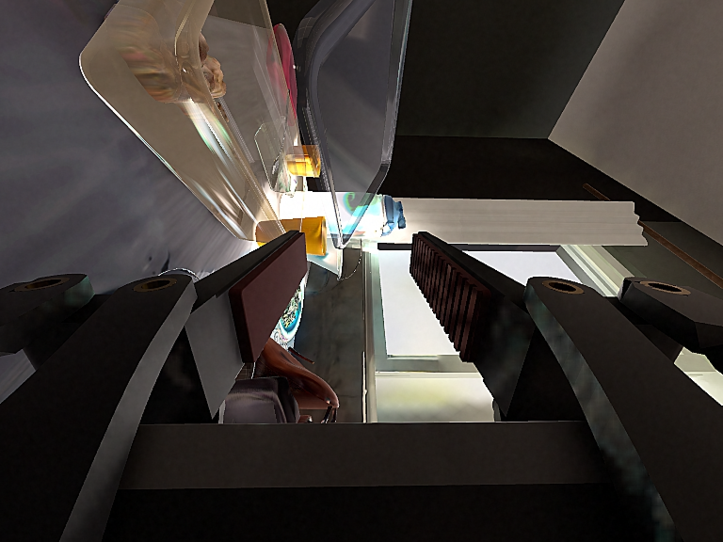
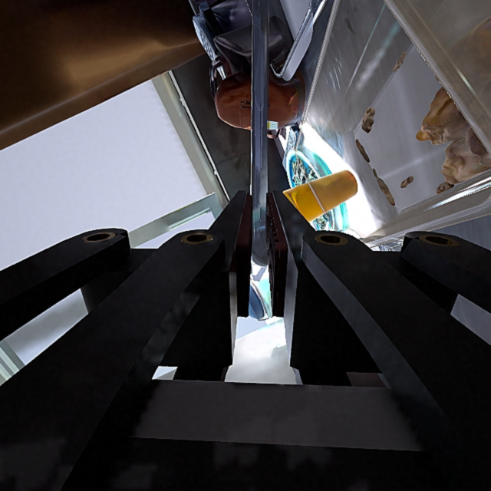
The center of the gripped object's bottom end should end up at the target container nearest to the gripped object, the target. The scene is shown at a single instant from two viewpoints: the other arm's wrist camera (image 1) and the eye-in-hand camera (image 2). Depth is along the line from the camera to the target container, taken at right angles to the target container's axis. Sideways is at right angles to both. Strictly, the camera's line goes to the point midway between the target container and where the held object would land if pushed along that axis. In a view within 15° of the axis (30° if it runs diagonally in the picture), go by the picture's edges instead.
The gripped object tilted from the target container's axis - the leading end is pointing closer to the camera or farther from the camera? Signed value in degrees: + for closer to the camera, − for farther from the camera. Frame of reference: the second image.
7
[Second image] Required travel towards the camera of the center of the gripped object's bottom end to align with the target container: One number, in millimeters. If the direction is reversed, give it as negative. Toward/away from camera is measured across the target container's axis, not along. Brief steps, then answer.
The second image: leading end at [263, 188], target container at [347, 165]
The first image: leading end at [361, 140], target container at [279, 142]
Let g be the gap along the axis, d the offset away from the second image's camera, and s the offset downward in the second image
s ≈ -15.8 mm
In the second image it looks 78.4 mm out along the axis: 0.88 g + 0.47 d + 0.01 s = 78.4
In the first image it looks -3.2 mm across the axis (down is positive): 0.92 d - 0.39 s = -3.2
Solving: g = 94.7 mm, d = -10.2 mm
Answer: -10.2
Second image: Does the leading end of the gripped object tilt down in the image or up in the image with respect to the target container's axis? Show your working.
Leading end at [263, 188]
10 mm back along its center line: [253, 188]
If it were straight, that would be at [254, 193]
The difference has a component of 4.3 px up in the image
At about 1.01 px/mm, that's 4.3 / 1.01 = 4.3 mm
Its tail end leans asin(4.3 / 10) = 25° that way, so its leading end points down in the image
Answer: down
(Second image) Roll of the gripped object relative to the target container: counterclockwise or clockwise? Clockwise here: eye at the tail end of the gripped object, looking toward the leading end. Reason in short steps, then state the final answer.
Across its leading end, its midline runs from [262, 278] to [263, 111]
Matched to the target container, that would run from [262, 278] to [263, 108]
So it's rolled about 3° counterclockwise
Answer: counterclockwise
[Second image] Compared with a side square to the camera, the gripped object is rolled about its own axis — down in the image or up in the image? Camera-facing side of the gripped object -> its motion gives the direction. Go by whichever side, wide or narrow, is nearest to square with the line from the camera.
up
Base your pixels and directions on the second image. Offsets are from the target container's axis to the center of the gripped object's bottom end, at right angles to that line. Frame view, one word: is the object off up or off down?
up
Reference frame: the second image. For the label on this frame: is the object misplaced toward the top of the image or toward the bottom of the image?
Top
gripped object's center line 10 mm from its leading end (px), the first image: [369, 143]
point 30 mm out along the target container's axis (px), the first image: [305, 142]
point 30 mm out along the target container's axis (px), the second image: [322, 177]
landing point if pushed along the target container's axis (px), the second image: [347, 148]
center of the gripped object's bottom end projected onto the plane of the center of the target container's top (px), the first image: [274, 138]
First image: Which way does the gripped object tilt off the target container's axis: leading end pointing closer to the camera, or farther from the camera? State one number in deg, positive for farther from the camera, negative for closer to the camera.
21
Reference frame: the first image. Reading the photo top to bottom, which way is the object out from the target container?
Toward the top
